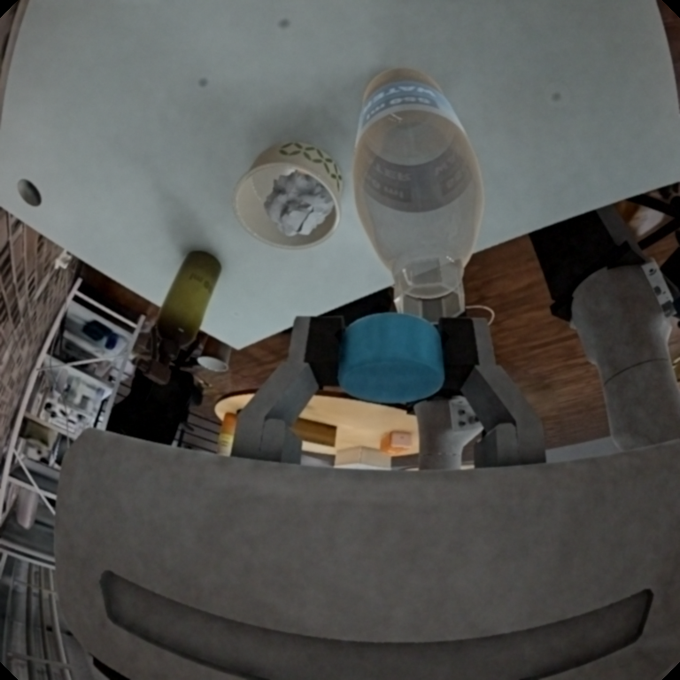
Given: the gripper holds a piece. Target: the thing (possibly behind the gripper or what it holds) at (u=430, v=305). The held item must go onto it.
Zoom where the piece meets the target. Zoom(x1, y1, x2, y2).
zoom(240, 170, 520, 450)
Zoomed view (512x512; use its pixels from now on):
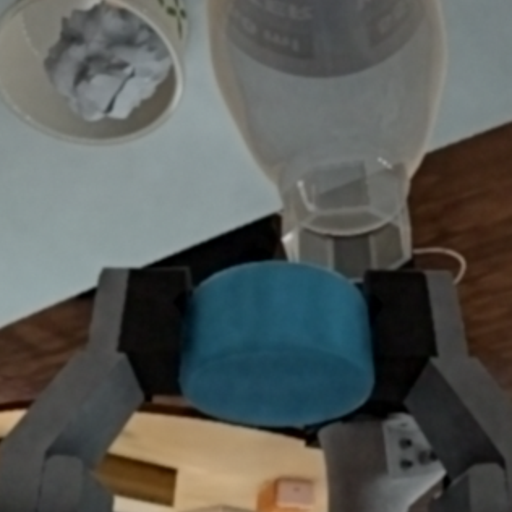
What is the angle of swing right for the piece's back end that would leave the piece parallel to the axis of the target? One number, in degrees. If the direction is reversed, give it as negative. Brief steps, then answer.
Leading end at [276, 313]
10 mm back along its center line: [276, 365]
If it were straight, that would be at [274, 366]
The difference has a component of 2.0 px right
At about 6.17 px/mm, that's 2.0 / 6.17 = 0.3 mm
Its back end leans asin(0.3 / 10) = 2° that way, so its leading end points left
Final answer: -2
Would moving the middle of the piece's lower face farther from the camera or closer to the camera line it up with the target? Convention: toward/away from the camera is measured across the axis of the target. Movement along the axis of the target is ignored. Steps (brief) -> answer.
Leading end at [276, 313], target at [348, 248]
Gap along the axis ≈ 16.4 mm
Pushed straight on, it lands at [278, 235]
Its miss has a component of 14.2 px closer to the camera
Scale that way ≈ 3.22 px/mm
Offset = 14.2 / 3.22 = 4.4 mm
Final answer: Farther
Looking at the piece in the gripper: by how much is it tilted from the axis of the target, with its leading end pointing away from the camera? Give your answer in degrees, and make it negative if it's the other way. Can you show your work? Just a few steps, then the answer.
If it were straight, the piece would be seen about 60° from end-on
It's seen about 58° from end-on
Its back end leans 60 - 58 = 2° closer to the camera, so its leading end points farther from the camera
Final answer: 2
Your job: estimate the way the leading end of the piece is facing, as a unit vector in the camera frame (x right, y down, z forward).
[0.08, -0.85, 0.53]
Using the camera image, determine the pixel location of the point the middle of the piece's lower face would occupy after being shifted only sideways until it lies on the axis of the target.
[352, 324]
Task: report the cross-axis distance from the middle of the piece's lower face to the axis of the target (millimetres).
13.9
